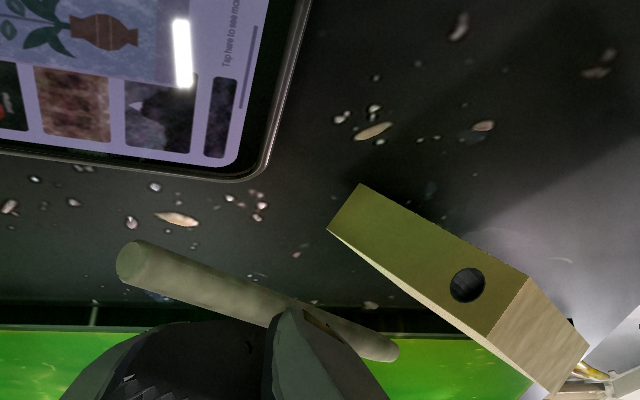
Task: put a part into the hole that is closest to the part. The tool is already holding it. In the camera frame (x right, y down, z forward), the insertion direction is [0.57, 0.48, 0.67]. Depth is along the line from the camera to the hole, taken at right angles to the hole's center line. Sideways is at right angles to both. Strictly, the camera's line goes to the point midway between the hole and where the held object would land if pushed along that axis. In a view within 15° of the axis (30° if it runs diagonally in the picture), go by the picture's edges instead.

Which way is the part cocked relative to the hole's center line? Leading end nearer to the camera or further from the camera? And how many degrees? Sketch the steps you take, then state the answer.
Leading end at (394, 353)
50 mm back along its center line: (240, 299)
If it were straight, that would be at (241, 253)
The difference has a component of 24.2 px nearer to the camera
At about 4.18 px/mm, that's 24.2 / 4.18 = 5.8 mm
Its tail end leans asin(5.8 / 50) = 7° that way, so its leading end points further from the camera
Answer: further, 7 degrees
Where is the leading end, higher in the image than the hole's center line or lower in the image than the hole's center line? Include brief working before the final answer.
Leading end at (394, 353), hole at (467, 285)
Gap along the axis ≈ 11.1 mm
Pushed straight in, it lands at (419, 369)
Its miss has a component of 95.7 px toward the bottom of the picture
Scale that way ≈ 4.41 px/mm
Offset = 95.7 / 4.41 = 21.7 mm
Answer: lower
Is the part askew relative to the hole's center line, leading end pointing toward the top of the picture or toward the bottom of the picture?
up
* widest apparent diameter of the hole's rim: 35 px
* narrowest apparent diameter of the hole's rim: 30 px
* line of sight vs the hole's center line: 34 degrees
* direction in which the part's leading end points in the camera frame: [0.57, 0.35, 0.75]
